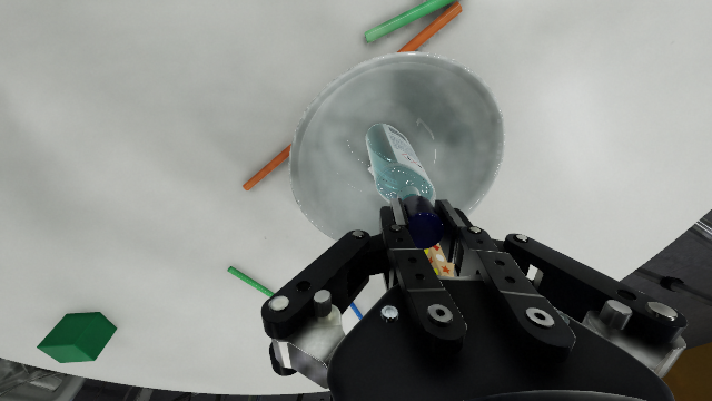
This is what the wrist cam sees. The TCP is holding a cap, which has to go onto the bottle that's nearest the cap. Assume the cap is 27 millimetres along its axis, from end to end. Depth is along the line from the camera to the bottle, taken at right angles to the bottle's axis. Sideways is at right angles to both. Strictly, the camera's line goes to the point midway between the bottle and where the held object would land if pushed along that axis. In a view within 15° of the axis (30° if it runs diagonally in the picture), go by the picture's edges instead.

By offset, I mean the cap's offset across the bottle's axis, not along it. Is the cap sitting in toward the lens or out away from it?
out

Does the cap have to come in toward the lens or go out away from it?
in

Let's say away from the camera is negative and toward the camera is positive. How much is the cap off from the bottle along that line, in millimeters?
-4.4 mm

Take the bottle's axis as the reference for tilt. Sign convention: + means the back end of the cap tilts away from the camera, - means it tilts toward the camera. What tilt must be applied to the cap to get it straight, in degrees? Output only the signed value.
+13

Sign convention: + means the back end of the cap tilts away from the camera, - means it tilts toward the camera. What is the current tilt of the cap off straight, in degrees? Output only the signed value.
-13

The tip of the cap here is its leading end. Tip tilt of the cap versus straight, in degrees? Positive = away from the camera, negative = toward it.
+13°
